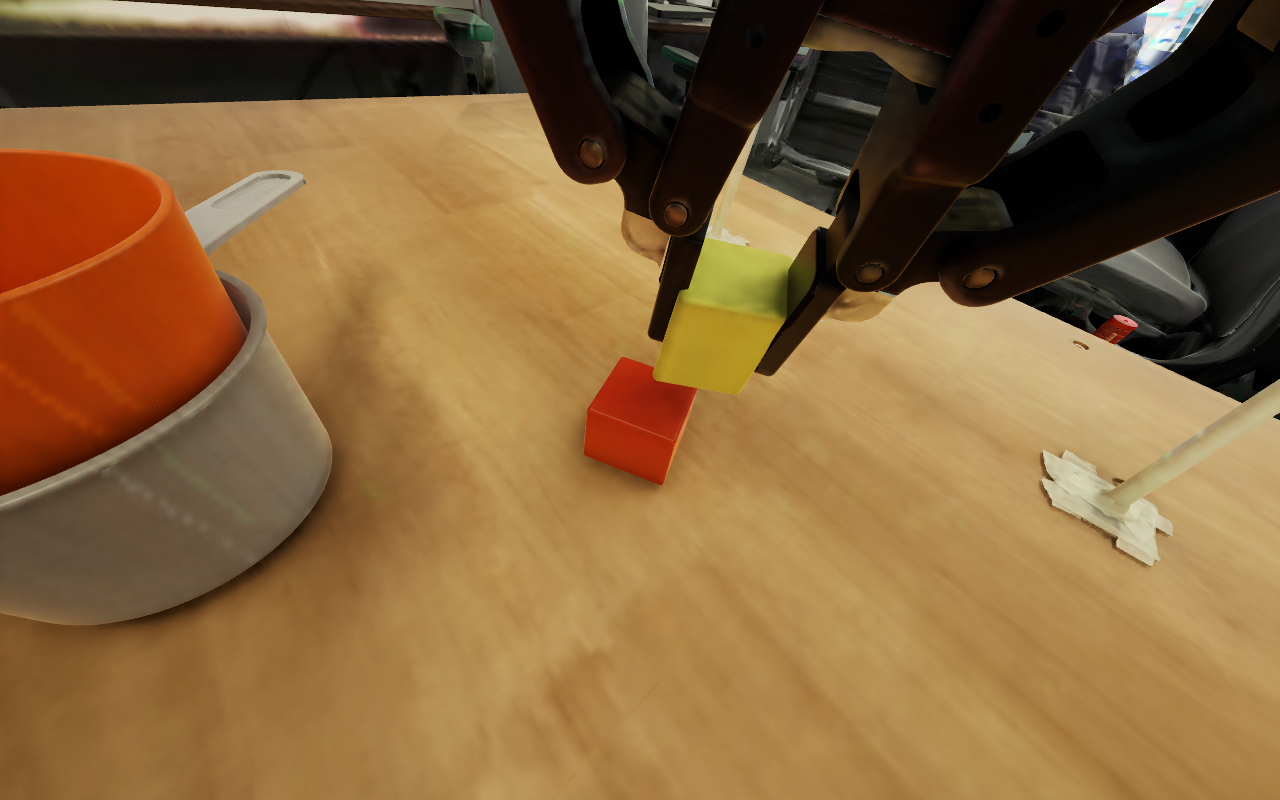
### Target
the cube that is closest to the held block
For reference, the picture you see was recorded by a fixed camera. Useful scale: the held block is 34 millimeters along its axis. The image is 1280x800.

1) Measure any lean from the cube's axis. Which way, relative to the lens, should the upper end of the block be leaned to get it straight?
Away from the lens

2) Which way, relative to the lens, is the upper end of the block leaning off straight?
Toward the lens

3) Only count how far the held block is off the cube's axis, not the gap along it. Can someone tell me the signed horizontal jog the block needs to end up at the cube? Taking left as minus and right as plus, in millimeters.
-16 mm

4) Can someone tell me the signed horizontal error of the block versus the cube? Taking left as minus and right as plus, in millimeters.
+16 mm

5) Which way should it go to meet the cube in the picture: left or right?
Left

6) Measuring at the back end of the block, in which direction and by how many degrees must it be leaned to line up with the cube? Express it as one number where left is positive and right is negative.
+5.0°

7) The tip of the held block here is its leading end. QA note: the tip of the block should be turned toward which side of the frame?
Right

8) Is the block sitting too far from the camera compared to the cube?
Yes
